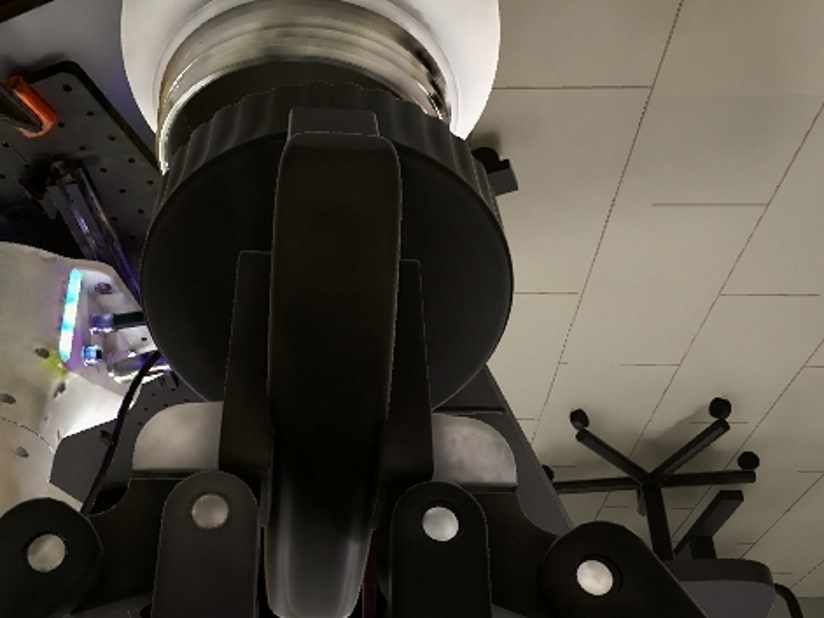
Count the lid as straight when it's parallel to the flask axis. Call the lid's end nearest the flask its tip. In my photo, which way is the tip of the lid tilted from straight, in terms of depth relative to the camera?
Away from the camera
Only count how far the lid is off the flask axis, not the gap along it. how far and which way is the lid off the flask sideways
6 mm right
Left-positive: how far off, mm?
-6 mm
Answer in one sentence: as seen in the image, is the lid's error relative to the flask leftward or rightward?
Its error is rightward.
